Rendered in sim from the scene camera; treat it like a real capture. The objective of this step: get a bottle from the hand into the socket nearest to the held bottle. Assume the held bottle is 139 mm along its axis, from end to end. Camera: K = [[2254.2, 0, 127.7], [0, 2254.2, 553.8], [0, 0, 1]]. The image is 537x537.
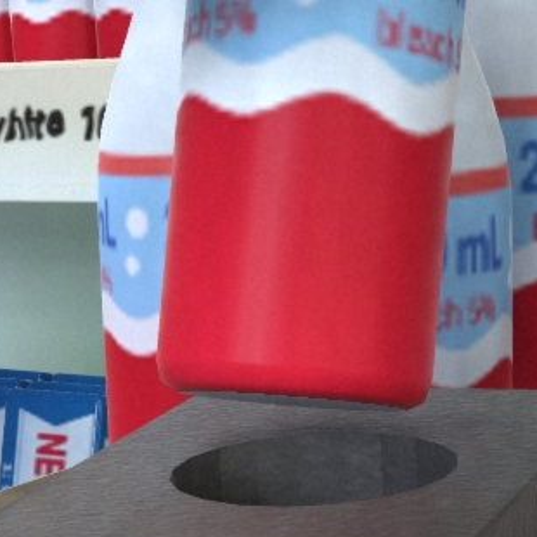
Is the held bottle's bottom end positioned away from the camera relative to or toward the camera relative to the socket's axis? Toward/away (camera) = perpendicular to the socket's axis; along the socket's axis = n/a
Away

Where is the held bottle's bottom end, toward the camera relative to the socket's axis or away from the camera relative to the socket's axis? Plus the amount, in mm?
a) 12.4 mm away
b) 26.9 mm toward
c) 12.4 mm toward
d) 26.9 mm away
a

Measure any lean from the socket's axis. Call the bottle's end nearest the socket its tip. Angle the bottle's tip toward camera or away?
away

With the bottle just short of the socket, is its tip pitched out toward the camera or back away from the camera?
Out toward the camera

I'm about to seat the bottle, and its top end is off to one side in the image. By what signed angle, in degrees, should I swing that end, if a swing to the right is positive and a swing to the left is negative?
-8°
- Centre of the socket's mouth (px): (313, 467)
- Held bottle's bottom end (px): (291, 401)
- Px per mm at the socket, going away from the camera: 1.5
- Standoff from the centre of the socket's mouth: 8.3 mm
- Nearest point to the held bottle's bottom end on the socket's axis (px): (310, 416)
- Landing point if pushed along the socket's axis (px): (294, 450)
